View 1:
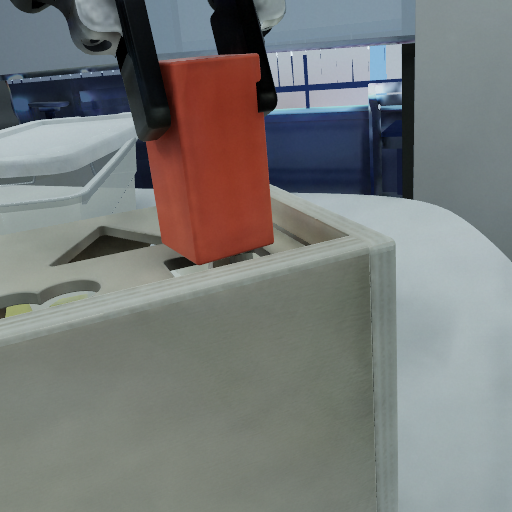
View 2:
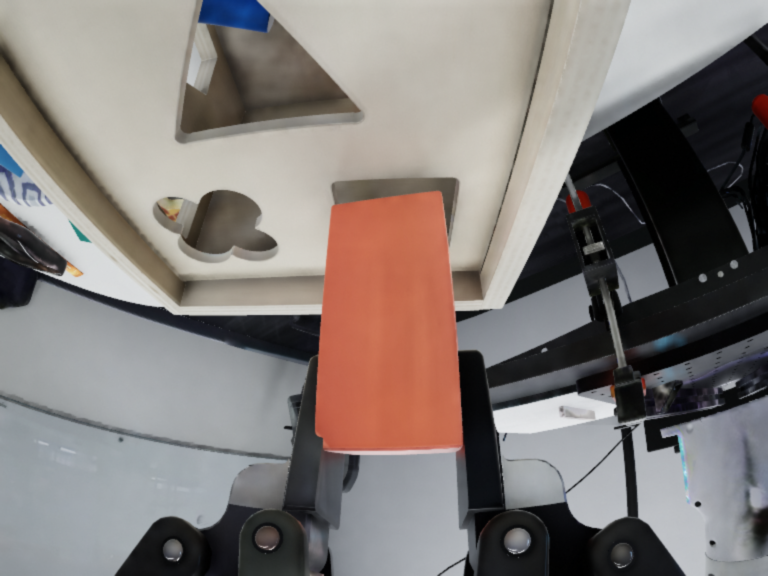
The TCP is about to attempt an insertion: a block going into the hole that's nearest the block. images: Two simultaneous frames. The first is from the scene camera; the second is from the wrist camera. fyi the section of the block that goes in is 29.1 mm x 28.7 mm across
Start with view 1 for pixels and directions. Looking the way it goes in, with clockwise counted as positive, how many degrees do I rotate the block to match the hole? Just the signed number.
+9
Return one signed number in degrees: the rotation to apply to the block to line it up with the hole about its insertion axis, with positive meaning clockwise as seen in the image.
9
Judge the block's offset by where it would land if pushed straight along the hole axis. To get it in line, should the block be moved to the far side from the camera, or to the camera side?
To the camera side, 3.8 mm.
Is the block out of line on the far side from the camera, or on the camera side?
On the far side from the camera, 3.8 mm.
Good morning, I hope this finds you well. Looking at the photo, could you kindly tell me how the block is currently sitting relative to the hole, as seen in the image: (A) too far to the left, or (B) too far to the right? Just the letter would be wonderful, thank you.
A
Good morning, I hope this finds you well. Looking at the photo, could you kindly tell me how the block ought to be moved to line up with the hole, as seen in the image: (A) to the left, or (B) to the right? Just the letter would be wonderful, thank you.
B
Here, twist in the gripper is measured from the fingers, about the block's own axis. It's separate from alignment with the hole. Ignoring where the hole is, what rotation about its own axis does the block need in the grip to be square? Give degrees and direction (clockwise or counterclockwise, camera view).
7° clockwise
